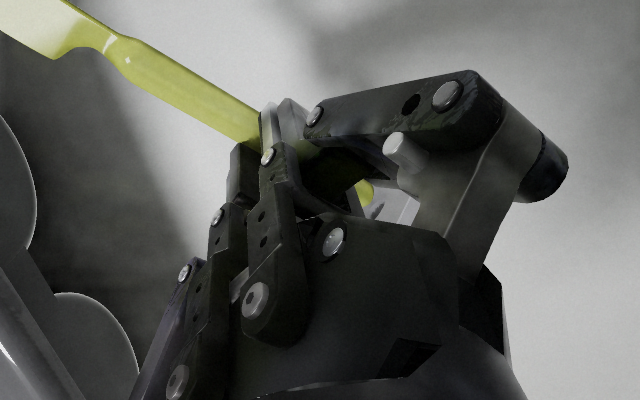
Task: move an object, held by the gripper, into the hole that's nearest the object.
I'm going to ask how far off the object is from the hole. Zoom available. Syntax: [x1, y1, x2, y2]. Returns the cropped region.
[340, 150, 440, 250]
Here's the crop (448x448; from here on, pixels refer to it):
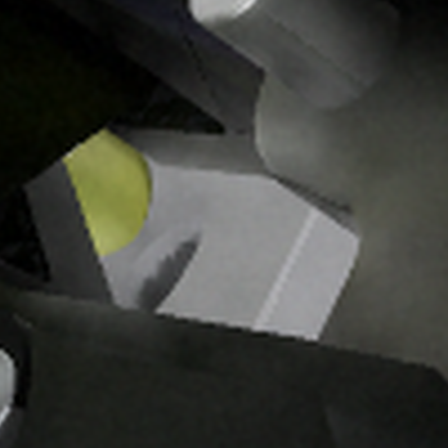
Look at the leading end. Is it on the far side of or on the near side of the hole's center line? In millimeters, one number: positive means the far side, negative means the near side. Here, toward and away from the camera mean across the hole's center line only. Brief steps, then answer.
Leading end at (124, 218), hole at (149, 280)
Gap along the axis ≈ 6.8 mm
Pushed straight in, it lands at (181, 250)
Its miss has a component of 13.0 px to the near side
Scale that way ≈ 5.54 px/mm
Offset = 13.0 / 5.54 = 2.3 mm
So: -2.3
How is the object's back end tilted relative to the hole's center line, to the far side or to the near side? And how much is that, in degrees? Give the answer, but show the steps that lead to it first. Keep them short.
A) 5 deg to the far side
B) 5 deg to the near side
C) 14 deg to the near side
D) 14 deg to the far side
Leading end at (124, 218)
10 mm back along its center line: (43, 170)
If it were straight, that would be at (38, 170)
The difference has a component of 3.9 px to the near side
At about 5.06 px/mm, that's 3.9 / 5.06 = 0.8 mm
Its back end leans asin(0.8 / 10) = 5° that way, so its leading end points to the far side
So: B
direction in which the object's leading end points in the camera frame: [0.77, 0.43, 0.48]
